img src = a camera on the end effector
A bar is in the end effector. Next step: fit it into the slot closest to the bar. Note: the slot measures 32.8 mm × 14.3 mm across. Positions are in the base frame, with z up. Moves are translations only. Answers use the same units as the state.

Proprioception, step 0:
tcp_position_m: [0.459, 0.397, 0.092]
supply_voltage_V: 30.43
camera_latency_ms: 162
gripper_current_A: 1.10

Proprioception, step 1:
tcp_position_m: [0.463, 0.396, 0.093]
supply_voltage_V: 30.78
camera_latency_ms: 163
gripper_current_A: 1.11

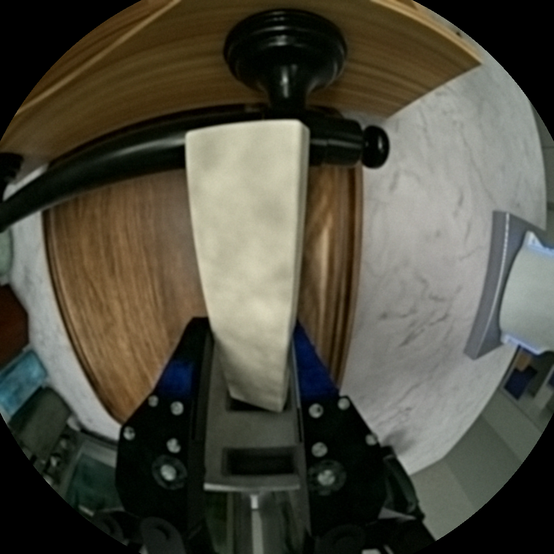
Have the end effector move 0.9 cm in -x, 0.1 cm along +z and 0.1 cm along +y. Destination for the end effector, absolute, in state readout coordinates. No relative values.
[0.454, 0.397, 0.094]
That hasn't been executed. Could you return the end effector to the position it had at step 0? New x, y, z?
[0.459, 0.397, 0.092]
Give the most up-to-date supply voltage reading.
30.78 V
